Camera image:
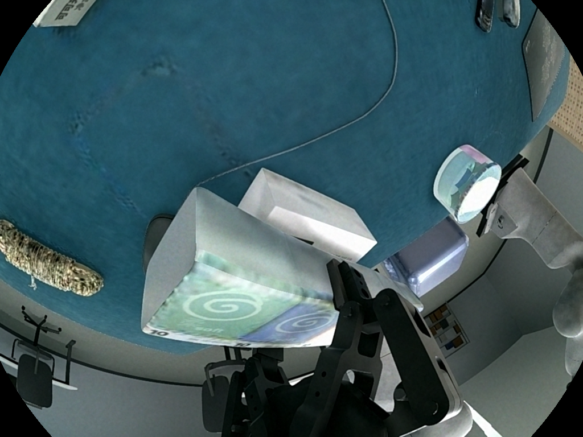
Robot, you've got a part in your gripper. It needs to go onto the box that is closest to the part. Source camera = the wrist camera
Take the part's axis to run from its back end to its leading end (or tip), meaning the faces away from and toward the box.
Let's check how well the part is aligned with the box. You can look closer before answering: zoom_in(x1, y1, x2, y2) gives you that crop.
zoom_in(110, 80, 460, 430)
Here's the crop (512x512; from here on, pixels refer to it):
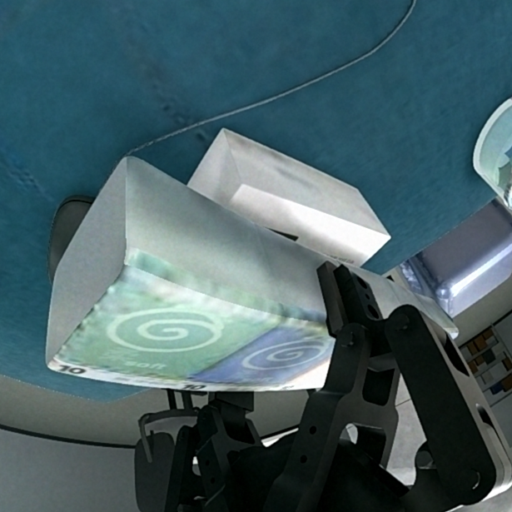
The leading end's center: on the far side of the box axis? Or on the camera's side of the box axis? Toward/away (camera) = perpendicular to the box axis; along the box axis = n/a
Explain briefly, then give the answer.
Leading end at [315, 297], box at [302, 250]
Gap along the axis ≈ 26.6 mm
Pushed straight on, it lands at [301, 263]
Its miss has a component of 11.1 px away from the camera
Scale that way ≈ 0.86 px/mm
Offset = 11.1 / 0.86 = 12.9 mm
Answer: far side
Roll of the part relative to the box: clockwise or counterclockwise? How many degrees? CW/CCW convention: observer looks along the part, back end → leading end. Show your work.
Across its leading end, its midline runs from [275, 326] to [362, 262]
Matched to the box, that would run from [281, 326] to [356, 260]
So it's rolled about 9° clockwise
Answer: clockwise, 9°
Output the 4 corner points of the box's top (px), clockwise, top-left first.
[242, 183], [392, 237], [337, 288], [186, 263]
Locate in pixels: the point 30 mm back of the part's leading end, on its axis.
[334, 340]
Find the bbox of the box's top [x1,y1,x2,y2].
[186, 183, 392, 288]
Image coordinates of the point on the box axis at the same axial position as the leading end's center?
[318, 285]
